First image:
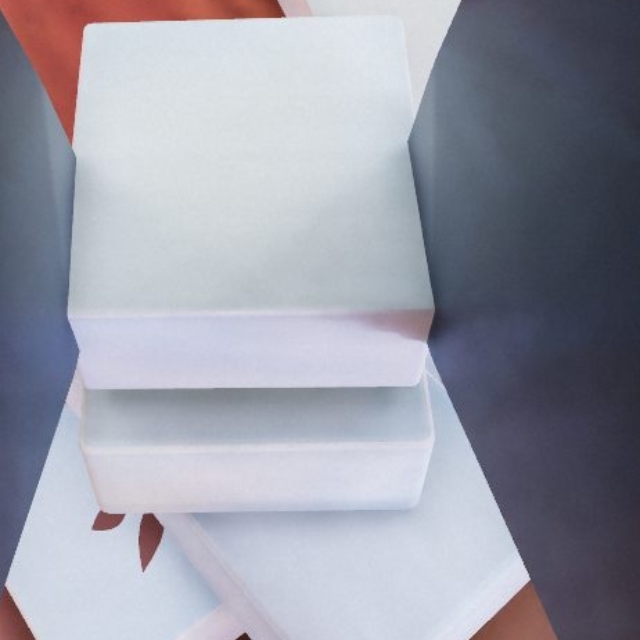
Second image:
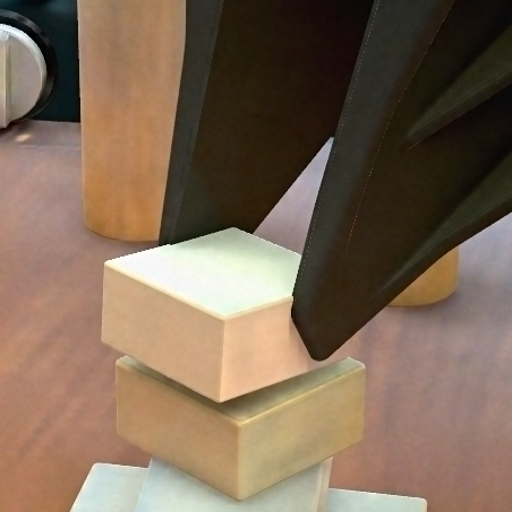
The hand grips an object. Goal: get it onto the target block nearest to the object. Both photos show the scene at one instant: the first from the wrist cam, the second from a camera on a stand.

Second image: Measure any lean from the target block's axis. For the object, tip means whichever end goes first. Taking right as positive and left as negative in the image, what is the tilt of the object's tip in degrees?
-3.2°
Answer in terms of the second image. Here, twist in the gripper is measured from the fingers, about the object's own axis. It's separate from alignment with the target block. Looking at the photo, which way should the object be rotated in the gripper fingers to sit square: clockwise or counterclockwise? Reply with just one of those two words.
counterclockwise
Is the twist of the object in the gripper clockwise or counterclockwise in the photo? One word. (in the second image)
clockwise
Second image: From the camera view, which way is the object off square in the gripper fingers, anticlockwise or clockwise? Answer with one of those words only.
clockwise
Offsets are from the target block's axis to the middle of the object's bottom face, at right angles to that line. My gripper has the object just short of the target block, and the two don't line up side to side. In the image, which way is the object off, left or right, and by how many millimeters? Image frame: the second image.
Left, 3 mm
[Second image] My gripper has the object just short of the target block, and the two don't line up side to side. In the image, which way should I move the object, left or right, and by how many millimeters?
Right, 3 mm
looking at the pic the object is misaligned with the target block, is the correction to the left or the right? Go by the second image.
to the right
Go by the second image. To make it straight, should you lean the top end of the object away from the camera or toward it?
toward
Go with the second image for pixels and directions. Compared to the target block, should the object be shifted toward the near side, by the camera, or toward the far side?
Toward the far side, 3 mm.
